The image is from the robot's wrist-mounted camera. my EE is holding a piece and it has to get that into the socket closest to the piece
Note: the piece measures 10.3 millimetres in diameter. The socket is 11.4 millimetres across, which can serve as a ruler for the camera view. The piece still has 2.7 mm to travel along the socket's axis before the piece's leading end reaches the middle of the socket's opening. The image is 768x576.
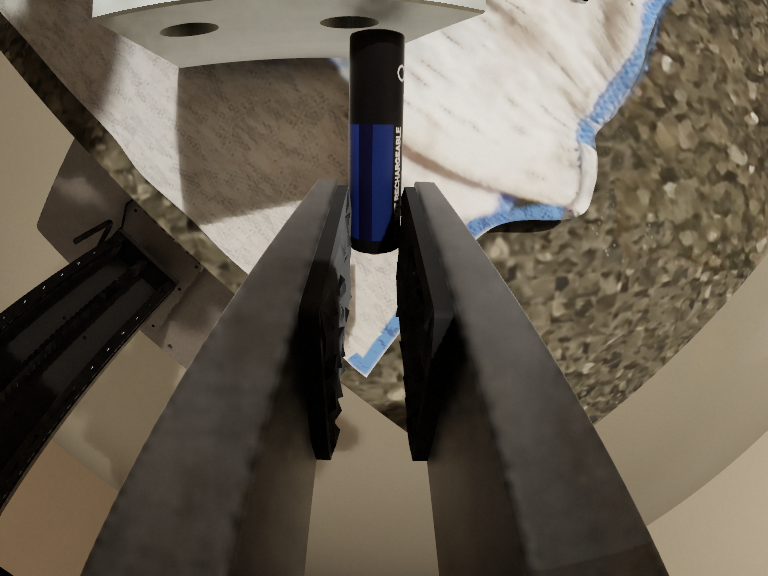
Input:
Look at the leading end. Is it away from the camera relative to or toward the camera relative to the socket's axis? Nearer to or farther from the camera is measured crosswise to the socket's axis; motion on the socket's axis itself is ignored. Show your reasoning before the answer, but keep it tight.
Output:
Leading end at [377, 32], socket at [349, 22]
Gap along the axis ≈ 2.7 mm
Pushed straight in, it lands at [377, 19]
Its miss has a component of 3.4 px toward the camera
Scale that way ≈ 1.12 px/mm
Offset = 3.4 / 1.12 = 3.0 mm
So: Toward

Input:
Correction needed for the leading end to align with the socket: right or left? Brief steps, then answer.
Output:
Leading end at [377, 32], socket at [349, 22]
Gap along the axis ≈ 2.7 mm
Pushed straight in, it lands at [377, 19]
Its miss has a component of 28.3 px right
Scale that way ≈ 5.28 px/mm
Offset = 28.3 / 5.28 = 5.4 mm
So: Left

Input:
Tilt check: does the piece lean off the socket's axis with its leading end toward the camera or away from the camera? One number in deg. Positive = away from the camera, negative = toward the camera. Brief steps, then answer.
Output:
Leading end at [377, 32]
30 mm back along its center line: [375, 184]
If it were straight, that would be at [375, 184]
The difference has a component of 0.3 px toward the camera
At about 0.93 px/mm, that's 0.3 / 0.93 = 0.3 mm
Its tail end leans asin(0.3 / 30) = 1° that way, so its leading end points away from the camera
So: 1

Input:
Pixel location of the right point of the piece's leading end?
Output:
[405, 33]

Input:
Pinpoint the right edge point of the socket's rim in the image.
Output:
[378, 22]

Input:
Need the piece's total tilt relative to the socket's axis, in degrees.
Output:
1°
